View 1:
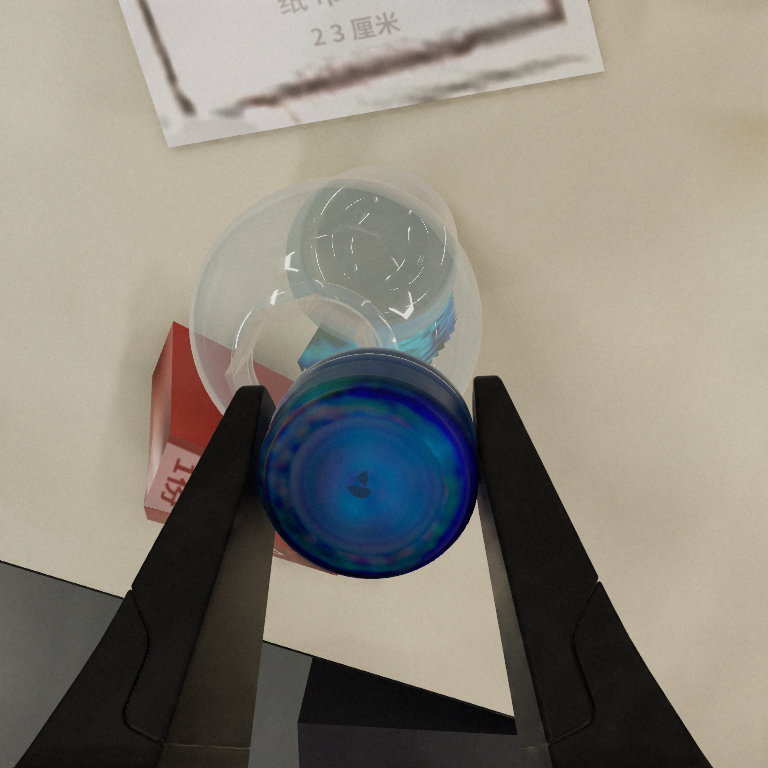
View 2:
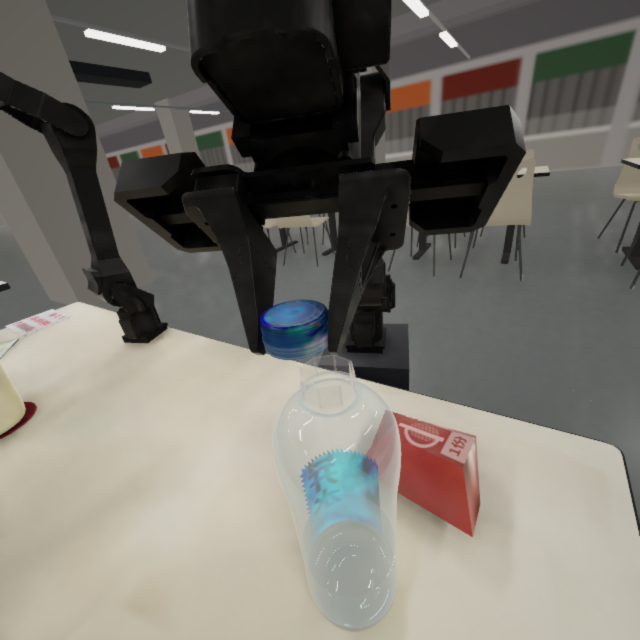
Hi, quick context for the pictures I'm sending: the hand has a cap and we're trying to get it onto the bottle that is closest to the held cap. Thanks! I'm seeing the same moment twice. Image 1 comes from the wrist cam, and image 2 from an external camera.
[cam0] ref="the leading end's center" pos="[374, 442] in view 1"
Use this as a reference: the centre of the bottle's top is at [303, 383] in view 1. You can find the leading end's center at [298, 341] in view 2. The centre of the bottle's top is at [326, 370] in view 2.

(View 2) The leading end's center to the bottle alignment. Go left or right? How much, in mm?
right, 10.9 mm

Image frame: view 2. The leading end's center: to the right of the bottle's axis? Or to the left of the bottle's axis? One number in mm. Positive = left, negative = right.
+10.9

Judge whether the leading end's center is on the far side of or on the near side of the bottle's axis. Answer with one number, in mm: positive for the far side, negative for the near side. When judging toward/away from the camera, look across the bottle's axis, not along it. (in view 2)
+9.7

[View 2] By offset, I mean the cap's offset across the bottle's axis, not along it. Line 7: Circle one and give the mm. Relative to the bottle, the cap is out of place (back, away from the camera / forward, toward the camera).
Back, away from the camera, 9.7 mm
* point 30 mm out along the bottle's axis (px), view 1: [264, 454]
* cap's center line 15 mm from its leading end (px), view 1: [366, 485]
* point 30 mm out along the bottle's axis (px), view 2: [318, 313]
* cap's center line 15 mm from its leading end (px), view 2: [293, 313]
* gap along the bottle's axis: 12.3 mm
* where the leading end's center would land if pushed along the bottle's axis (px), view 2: [302, 362]
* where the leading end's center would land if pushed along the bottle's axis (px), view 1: [379, 415]
